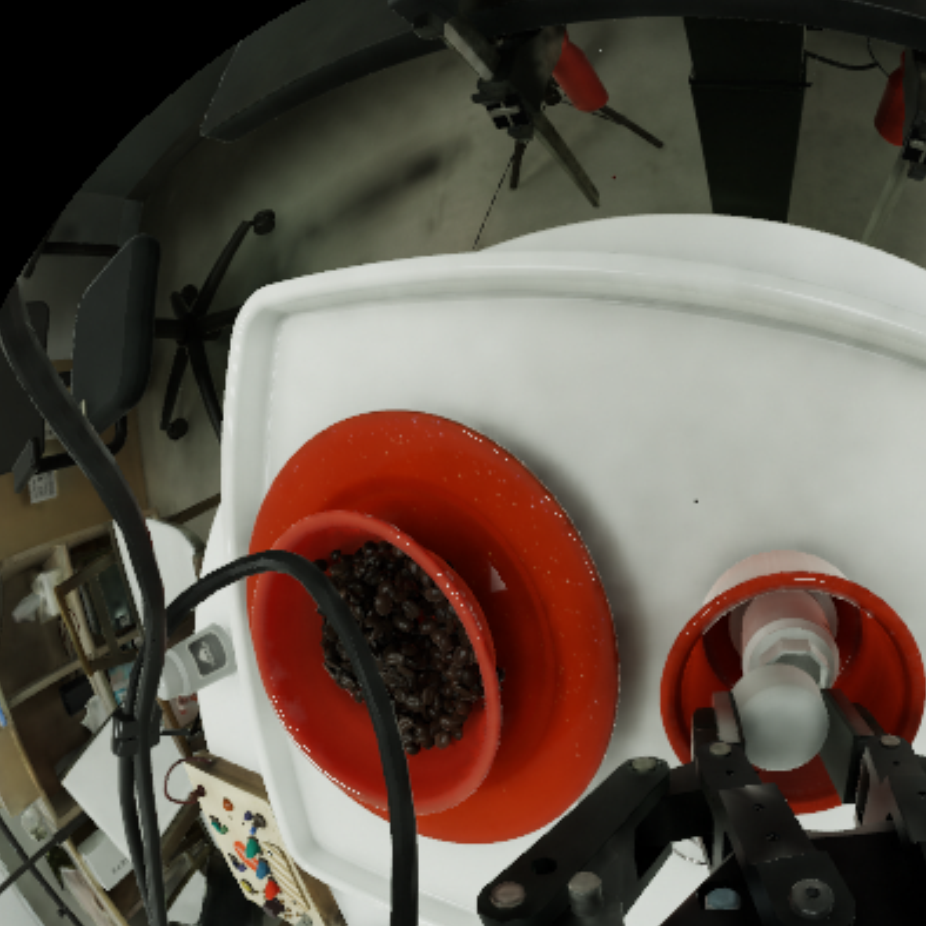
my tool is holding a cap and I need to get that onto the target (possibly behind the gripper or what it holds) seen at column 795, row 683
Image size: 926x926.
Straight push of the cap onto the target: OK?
Not yet. Swing the cap's back end 7.9° left, pivoting on its leading end. Move the cap 8.1 mm right and 1.7 mm toward the camera. Then push it straight on.

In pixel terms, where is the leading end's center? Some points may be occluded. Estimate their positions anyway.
(774, 709)

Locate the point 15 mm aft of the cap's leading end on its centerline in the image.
(783, 731)

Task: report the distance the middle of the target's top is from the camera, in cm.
18.3 cm

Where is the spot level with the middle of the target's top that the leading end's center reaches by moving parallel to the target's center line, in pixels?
(773, 691)

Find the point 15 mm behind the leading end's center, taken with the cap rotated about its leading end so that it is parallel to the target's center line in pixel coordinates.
(776, 732)

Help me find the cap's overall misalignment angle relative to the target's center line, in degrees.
7.9°

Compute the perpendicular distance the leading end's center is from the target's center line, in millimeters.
8.3 mm
